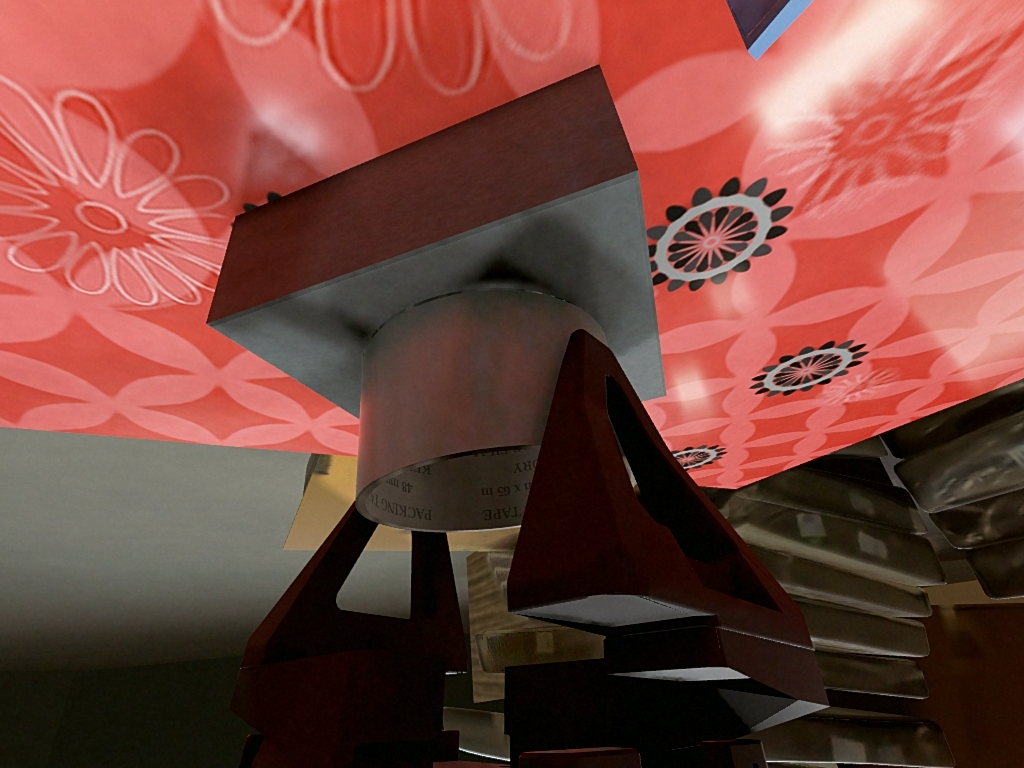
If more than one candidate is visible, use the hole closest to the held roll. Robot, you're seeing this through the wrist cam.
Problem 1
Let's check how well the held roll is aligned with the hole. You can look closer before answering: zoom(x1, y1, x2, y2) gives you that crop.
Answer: zoom(230, 100, 740, 610)
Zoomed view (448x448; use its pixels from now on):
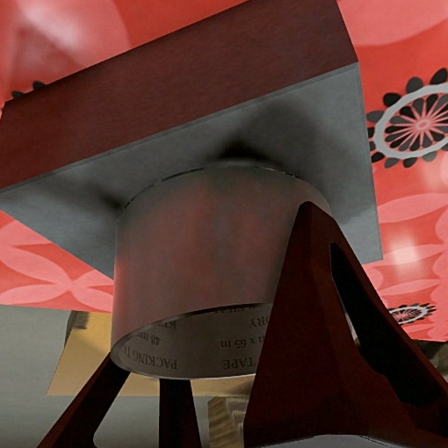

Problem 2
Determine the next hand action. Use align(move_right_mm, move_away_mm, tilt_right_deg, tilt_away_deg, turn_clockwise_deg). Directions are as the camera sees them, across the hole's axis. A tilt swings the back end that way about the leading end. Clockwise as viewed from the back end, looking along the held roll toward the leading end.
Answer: align(-0.4, 3.5, -1, 0, 0)

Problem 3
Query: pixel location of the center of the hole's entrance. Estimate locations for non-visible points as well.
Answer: (225, 235)

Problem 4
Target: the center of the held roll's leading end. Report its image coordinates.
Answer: (226, 237)

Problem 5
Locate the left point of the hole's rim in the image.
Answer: (120, 245)

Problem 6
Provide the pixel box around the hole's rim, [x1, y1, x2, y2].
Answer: [117, 165, 329, 281]

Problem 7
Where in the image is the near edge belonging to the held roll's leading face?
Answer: (220, 167)

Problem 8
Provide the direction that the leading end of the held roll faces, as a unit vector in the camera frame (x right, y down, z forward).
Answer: [-0.11, -0.87, 0.49]

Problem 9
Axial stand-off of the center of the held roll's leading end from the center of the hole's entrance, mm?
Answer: 3.0 mm

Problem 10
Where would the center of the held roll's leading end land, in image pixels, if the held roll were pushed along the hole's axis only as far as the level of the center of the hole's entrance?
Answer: (226, 231)
